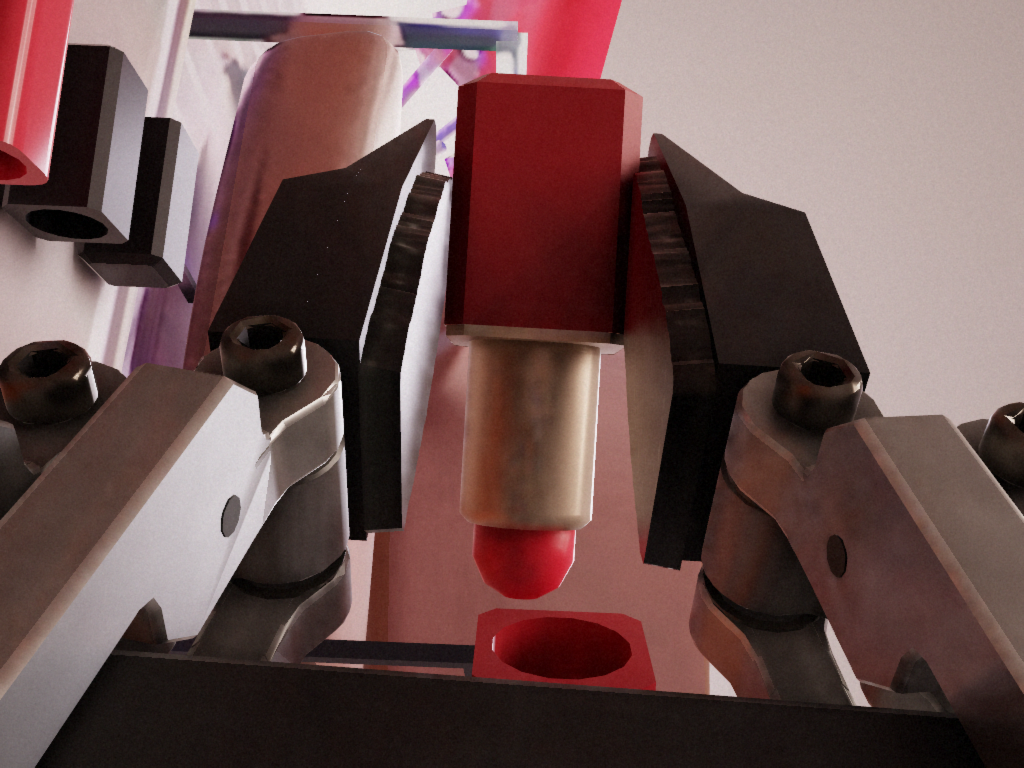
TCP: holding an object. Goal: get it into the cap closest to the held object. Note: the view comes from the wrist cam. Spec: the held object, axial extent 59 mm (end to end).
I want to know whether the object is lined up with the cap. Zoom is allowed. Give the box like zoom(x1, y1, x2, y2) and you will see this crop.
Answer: zoom(370, 218, 920, 768)
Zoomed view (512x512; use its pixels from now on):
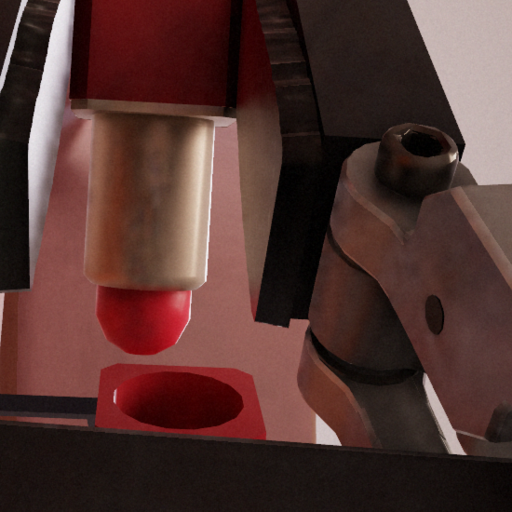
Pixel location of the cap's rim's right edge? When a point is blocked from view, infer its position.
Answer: (244, 402)
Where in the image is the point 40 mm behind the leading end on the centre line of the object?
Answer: (158, 36)
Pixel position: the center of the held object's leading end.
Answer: (140, 352)
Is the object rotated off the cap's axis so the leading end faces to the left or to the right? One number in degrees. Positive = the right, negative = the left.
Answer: -1
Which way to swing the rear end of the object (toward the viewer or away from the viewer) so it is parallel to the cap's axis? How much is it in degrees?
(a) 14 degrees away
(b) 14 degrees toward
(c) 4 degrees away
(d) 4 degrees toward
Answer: b
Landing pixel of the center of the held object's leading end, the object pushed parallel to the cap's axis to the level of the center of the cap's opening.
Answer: (138, 399)
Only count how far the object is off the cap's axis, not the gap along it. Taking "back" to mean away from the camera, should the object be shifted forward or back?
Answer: back
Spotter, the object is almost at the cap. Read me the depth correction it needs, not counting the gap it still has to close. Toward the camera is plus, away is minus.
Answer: -0.9 mm
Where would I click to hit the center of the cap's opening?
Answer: (178, 398)
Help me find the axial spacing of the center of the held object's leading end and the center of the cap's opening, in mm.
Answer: 6.4 mm
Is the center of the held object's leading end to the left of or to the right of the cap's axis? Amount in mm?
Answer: Left, 5.1 mm
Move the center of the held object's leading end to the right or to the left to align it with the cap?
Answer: Right
